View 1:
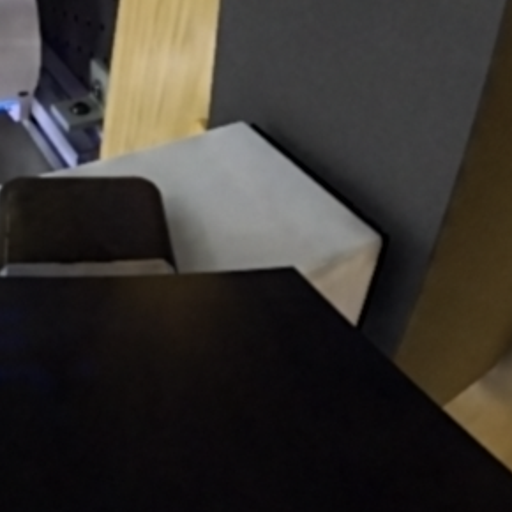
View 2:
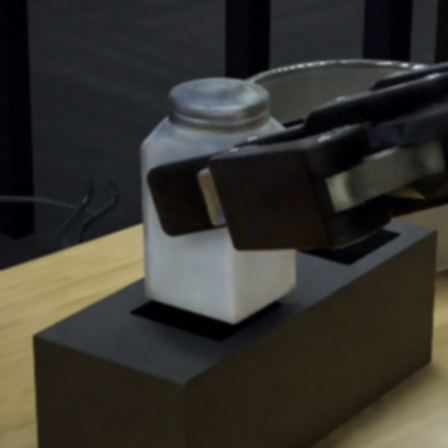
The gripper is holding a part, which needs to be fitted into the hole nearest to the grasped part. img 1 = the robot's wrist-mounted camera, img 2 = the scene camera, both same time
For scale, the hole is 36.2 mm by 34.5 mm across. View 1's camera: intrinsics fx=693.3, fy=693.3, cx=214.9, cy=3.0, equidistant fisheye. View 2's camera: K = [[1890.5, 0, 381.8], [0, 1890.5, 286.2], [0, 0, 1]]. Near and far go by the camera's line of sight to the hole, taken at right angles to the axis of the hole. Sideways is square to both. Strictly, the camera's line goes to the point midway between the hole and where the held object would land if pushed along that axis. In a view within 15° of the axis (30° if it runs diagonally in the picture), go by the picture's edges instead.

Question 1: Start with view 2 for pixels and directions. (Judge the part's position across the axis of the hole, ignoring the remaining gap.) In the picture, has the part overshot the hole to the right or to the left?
It has overshot to the right.
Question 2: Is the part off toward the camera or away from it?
away
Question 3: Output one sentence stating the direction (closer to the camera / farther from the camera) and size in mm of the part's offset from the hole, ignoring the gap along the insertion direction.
The part is 1.4 mm farther from the camera.
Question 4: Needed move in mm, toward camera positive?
1.4 mm
